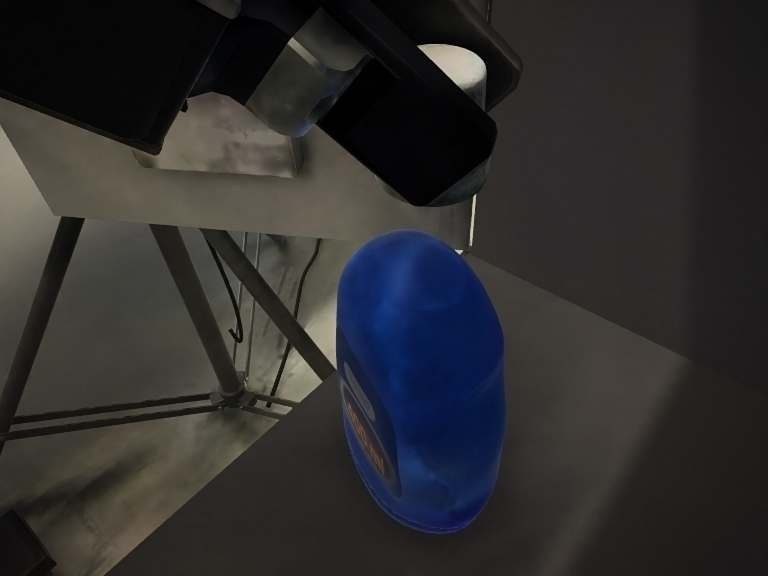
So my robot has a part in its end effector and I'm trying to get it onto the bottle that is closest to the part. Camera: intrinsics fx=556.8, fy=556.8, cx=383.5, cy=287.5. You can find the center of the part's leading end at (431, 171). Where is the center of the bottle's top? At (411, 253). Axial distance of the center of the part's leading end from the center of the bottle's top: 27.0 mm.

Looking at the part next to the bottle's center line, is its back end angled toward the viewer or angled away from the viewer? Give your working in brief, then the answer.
If it were straight, the part would be seen about 56° from end-on
It's seen about 54° from end-on
Its back end leans 56 - 54 = 2° toward the viewer, so its bottom points away from the viewer
=> Toward
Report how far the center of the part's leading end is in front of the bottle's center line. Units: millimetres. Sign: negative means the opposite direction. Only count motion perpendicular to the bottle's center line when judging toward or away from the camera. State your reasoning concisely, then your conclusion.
Bottom at (431, 171), bottle at (411, 253)
Gap along the axis ≈ 27.0 mm
Pushed straight on, it lands at (429, 259)
Its miss has a component of 6.4 px toward the viewer
Scale that way ≈ 2.58 px/mm
Offset = 6.4 / 2.58 = 2.5 mm
=> 2.5
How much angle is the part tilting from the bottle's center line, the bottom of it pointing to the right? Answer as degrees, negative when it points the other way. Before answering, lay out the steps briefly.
Bottom at (431, 171)
20 mm back along its center line: (435, 88)
If it were straight, that would be at (432, 86)
The difference has a component of 2.4 px to the right
At about 5.04 px/mm, that's 2.4 / 5.04 = 0.5 mm
Its back end leans asin(0.5 / 20) = 1° that way, so its bottom points to the left
=> -1
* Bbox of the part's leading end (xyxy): [375, 139, 488, 208]
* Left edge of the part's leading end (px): (374, 171)
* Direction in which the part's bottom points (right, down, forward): [0.02, 0.67, 0.74]
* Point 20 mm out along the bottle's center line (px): (410, 190)
